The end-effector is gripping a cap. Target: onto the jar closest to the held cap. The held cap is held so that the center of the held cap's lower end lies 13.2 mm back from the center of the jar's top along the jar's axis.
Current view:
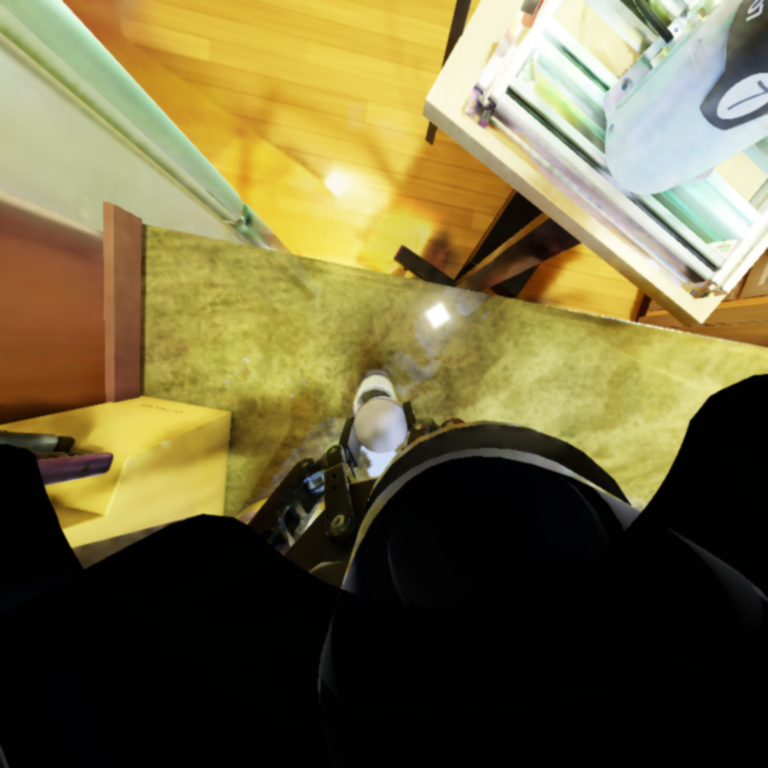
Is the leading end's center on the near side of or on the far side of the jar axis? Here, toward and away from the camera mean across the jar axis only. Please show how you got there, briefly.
Leading end at (382, 422), jar at (375, 409)
Gap along the axis ≈ 13.2 mm
Pushed straight on, it lands at (382, 417)
Its miss has a component of 8.8 px to the far side
Scale that way ≈ 1.08 px/mm
Offset = 8.8 / 1.08 = 8.1 mm
Answer: Far side

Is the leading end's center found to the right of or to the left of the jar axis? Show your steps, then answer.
Leading end at (382, 422), jar at (375, 409)
Gap along the axis ≈ 13.2 mm
Pushed straight on, it lands at (382, 417)
Its miss has a component of 7.1 px right
Scale that way ≈ 1.12 px/mm
Offset = 7.1 / 1.12 = 6.3 mm
Answer: Right

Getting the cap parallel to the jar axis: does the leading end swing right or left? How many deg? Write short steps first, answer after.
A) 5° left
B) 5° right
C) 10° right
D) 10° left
Leading end at (382, 422)
10 mm back along its center line: (380, 425)
If it were straight, that would be at (382, 426)
The difference has a component of 2.1 px left
At about 1.25 px/mm, that's 2.1 / 1.25 = 1.7 mm
Its tail end leans asin(1.7 / 10) = 10° that way, so its leading end points right
Answer: D

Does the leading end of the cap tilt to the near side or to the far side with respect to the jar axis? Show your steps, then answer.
Leading end at (382, 422)
10 mm back along its center line: (380, 425)
If it were straight, that would be at (382, 426)
The difference has a component of 1.7 px to the near side
At about 1.2 px/mm, that's 1.7 / 1.2 = 1.4 mm
Its tail end leans asin(1.4 / 10) = 8° that way, so its leading end points to the far side
Answer: Far side

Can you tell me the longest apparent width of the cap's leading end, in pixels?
53 px

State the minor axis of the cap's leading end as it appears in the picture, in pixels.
52 px

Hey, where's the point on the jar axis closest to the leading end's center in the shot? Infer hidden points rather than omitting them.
(374, 413)

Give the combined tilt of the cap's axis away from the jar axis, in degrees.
12°
